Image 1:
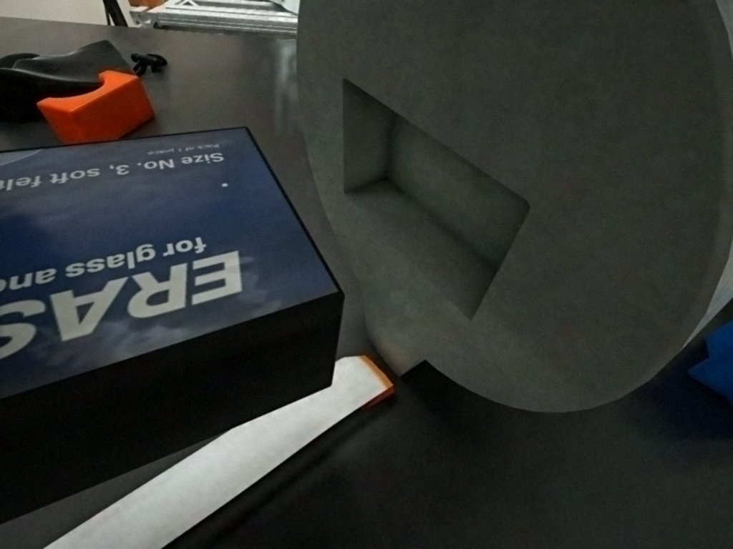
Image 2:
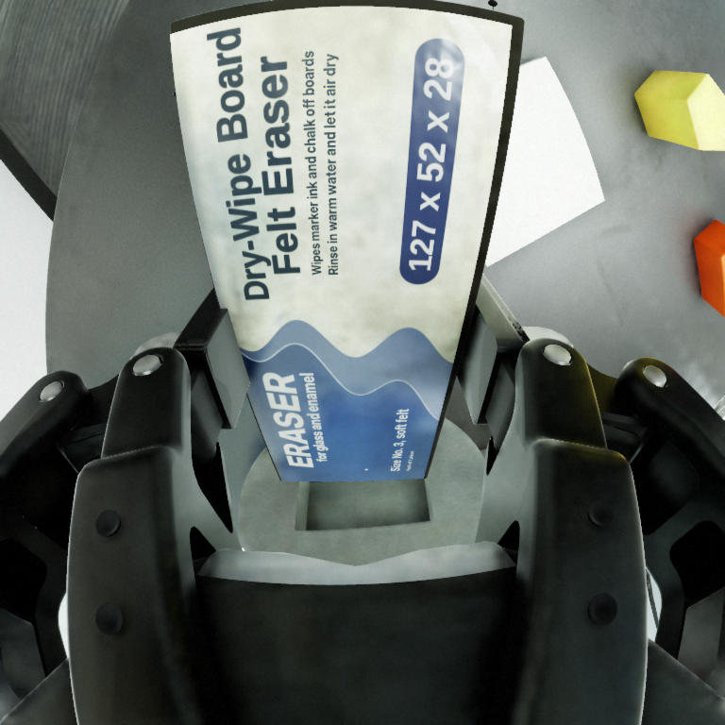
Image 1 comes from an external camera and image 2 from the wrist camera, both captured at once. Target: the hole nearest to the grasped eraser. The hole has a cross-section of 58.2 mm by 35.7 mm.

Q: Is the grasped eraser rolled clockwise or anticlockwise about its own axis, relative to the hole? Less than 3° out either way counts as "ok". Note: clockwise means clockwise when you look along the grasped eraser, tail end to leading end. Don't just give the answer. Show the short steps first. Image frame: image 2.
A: Across its leading end, its midline runs from (283, 446) to (423, 444)
Matched to the hole, that would run from (283, 447) to (423, 444)
So it's rolled about 0°
So: ok
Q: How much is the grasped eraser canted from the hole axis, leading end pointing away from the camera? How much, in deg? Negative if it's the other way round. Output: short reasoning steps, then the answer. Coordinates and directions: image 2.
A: Leading end at (353, 446)
50 mm back along its center line: (351, 345)
If it were straight, that would be at (329, 334)
The difference has a component of 13.6 px nearer to the camera
At about 2.09 px/mm, that's 13.6 / 2.09 = 6.5 mm
Its tail end leans asin(6.5 / 50) = 7° that way, so its leading end points further from the camera
So: 7
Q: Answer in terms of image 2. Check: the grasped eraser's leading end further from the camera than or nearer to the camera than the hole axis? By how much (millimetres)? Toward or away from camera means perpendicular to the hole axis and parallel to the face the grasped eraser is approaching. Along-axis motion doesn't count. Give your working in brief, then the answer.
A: Image 2: leading end at (353, 446), hole at (362, 491)
Image 1: leading end at (288, 248), hole at (405, 197)
Let g be the gap along the axis, d the offset away from image 2's camera, and s the offset to the right in image 2
s ≈ 0.5 mm
In image 2 it looks 17.0 mm out along the axis: 0.52 g + 0.86 d = 17.0
In image 1 it looks 26.5 mm out along the axis: 0.84 g + 0.33 d + 0.44 s = 26.5
Solving: g = 30.8 mm, d = 1.1 mm
So: 1.1 mm further
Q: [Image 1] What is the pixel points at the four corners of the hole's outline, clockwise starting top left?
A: (341, 74), (532, 204), (472, 322), (344, 193)
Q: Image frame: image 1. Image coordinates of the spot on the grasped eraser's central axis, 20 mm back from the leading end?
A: (185, 273)
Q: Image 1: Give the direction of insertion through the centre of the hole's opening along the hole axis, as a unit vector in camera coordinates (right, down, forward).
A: [0.83, -0.41, 0.38]
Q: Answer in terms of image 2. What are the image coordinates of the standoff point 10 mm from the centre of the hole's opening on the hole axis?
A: (359, 479)
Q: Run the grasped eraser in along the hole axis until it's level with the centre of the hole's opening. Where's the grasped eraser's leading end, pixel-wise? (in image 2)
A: (363, 489)
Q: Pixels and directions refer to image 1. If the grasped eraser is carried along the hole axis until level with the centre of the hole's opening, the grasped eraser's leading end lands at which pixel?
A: (404, 199)
